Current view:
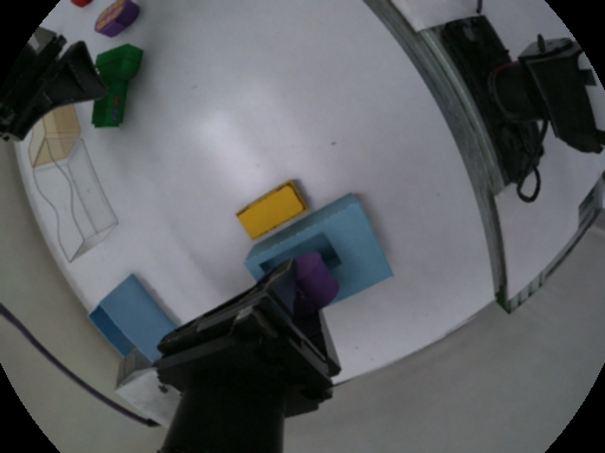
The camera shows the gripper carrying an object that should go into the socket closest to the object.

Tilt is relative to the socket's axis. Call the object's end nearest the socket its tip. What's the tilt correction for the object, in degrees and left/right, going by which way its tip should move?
5° left
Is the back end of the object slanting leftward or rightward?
It slants leftward.
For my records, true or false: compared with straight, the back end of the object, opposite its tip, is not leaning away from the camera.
False
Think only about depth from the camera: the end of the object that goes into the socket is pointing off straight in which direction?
Toward the camera
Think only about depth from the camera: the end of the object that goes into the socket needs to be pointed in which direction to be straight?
Away from the camera
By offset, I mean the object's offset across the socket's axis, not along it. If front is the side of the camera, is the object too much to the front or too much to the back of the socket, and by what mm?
Too much to the back, 6.2 mm.
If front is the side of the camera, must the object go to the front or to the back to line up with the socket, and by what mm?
To the front, 6.2 mm.
